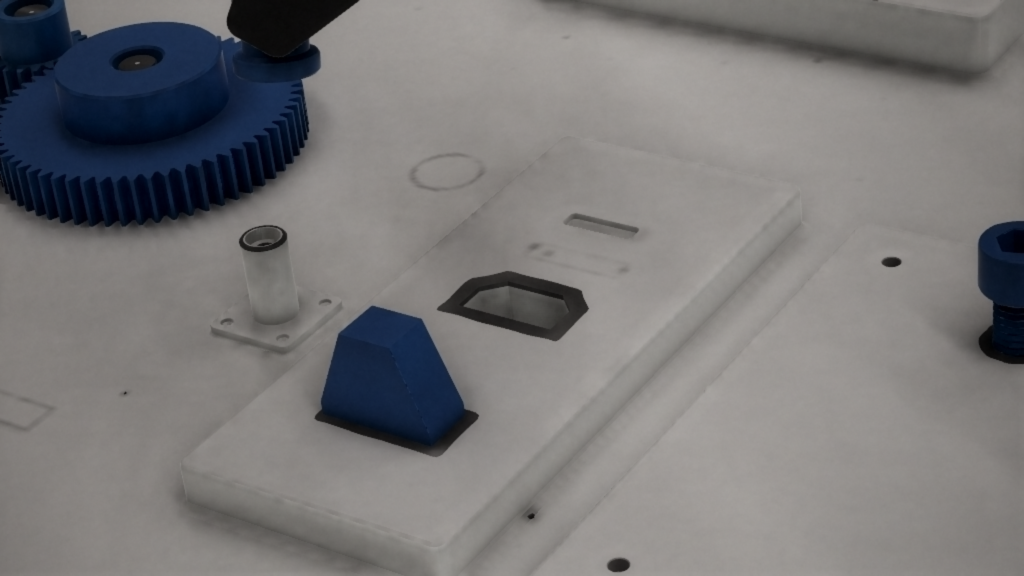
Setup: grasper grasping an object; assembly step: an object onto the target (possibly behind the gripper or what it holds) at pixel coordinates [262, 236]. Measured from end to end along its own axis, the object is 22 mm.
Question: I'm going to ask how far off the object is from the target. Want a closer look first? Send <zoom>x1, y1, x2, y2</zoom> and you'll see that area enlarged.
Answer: <zoom>150, 0, 480, 330</zoom>
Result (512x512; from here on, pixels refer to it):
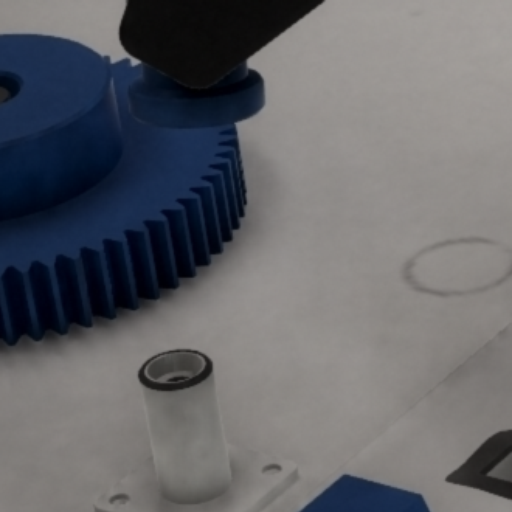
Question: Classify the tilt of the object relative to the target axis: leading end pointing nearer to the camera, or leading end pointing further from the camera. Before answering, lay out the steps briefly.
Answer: If it were straight, the object would be seen about 64° from end-on
It's seen about 74° from end-on
Its upper end leans 74 - 64 = 10° further from the camera, so its leading end points nearer to the camera
Answer: Nearer
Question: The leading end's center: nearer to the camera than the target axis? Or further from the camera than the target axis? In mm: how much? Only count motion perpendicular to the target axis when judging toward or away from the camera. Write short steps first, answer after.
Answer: Leading end at [197, 110], target at [174, 367]
Gap along the axis ≈ 29.2 mm
Pushed straight on, it lands at [237, 343]
Its miss has a component of 12.8 px further from the camera
Scale that way ≈ 4.37 px/mm
Offset = 12.8 / 4.37 = 2.9 mm
Answer: Further, 2.9 mm
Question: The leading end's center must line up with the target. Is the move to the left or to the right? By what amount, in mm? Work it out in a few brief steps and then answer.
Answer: Leading end at [197, 110], target at [174, 367]
Gap along the axis ≈ 29.2 mm
Pushed straight on, it lands at [237, 343]
Its miss has a component of 65.7 px to the right
Scale that way ≈ 8.96 px/mm
Offset = 65.7 / 8.96 = 7.3 mm
Answer: Left, 7.3 mm
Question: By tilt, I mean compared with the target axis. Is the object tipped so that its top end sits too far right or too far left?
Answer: right
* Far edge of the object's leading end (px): [192, 93]
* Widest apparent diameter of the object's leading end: 136 px
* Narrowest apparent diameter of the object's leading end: 37 px
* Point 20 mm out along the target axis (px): [146, 209]
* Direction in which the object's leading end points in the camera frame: [0.03, 0.93, 0.36]
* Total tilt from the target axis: 11°
